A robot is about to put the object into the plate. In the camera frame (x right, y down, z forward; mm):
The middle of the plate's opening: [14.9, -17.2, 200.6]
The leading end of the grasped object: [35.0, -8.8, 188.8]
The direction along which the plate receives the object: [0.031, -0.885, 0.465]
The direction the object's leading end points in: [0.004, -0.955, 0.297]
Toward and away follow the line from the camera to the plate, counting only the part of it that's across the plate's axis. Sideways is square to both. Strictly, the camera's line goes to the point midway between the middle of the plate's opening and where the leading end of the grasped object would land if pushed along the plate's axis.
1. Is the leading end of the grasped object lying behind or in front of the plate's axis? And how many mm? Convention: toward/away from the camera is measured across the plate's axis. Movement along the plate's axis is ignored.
4 mm in front
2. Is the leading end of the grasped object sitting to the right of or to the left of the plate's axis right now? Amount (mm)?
21 mm right
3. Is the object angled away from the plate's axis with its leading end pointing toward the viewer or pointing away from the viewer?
toward
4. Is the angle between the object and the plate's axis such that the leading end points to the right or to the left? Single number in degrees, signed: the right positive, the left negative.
0
